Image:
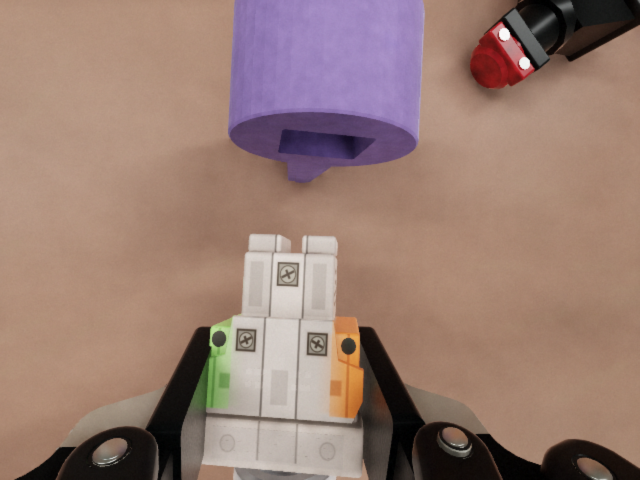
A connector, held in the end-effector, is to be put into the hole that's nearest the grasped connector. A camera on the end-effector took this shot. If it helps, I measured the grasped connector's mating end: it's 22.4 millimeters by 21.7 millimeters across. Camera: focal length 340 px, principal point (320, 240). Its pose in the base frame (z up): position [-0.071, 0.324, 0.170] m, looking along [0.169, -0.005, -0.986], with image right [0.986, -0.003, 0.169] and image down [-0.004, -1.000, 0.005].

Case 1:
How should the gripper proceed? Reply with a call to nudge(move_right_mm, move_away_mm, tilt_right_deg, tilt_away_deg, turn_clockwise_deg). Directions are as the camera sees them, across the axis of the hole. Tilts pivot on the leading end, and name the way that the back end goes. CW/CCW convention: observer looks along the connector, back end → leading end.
nudge(6.0, -1.2, 0, 4, 14)

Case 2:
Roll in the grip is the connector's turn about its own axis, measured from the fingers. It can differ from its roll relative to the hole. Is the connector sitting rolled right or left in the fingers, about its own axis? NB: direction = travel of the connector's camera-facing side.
left

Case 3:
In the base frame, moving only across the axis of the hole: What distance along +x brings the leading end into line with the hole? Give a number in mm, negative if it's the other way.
+5.8

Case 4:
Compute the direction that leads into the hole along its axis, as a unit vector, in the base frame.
[0.05, 1.00, 0.00]

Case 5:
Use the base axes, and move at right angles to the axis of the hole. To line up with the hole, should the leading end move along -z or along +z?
+z

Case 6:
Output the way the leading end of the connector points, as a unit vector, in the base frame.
[0.06, 1.00, -0.08]

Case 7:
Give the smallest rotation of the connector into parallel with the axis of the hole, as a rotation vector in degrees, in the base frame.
[4, 0, 0]
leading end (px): (296, 237)
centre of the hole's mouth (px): (322, 146)
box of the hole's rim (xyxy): [277, 128, 377, 159]
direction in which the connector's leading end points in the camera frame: [0.04, -1.00, 0.08]
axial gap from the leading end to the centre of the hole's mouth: 25.1 mm
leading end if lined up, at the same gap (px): (318, 238)
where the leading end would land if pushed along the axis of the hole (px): (300, 146)
